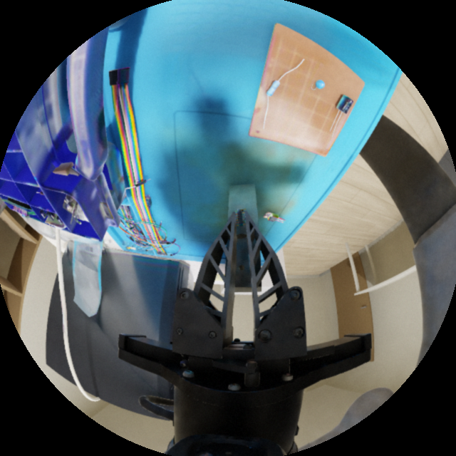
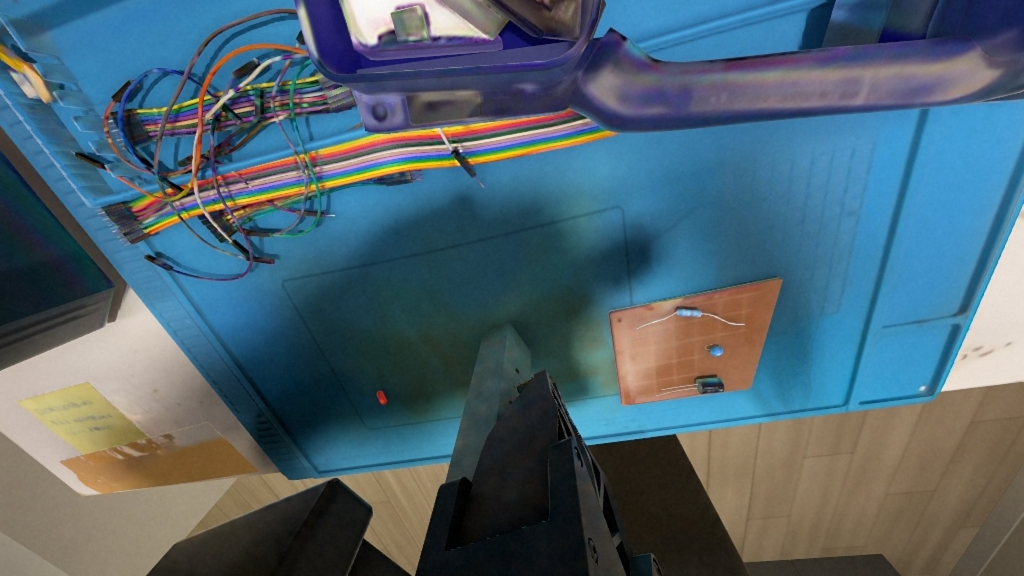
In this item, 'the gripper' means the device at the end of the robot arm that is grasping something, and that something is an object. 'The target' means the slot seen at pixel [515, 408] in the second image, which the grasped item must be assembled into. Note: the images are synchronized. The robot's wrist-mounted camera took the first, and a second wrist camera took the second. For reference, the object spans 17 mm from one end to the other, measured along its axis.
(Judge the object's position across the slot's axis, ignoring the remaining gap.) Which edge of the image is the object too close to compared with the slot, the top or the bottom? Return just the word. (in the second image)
top
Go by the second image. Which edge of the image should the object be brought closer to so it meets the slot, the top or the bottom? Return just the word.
bottom
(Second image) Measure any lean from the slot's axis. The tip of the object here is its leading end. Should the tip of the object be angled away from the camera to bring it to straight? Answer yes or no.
yes
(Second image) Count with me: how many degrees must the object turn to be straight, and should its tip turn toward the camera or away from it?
8.4 degrees, away from the camera.
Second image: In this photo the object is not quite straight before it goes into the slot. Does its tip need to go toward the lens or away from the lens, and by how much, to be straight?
Away from the lens, 8.4°
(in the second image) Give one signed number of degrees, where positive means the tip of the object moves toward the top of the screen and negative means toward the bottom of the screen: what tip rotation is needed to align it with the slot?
2.0
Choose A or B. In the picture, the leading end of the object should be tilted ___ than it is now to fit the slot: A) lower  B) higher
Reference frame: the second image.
B
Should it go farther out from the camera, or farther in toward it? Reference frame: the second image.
Farther in toward the camera, 7.3 mm.
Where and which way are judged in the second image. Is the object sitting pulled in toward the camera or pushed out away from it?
Pushed out away from the camera, 7.3 mm.
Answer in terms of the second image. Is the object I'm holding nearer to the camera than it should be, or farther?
It's farther than it should be.
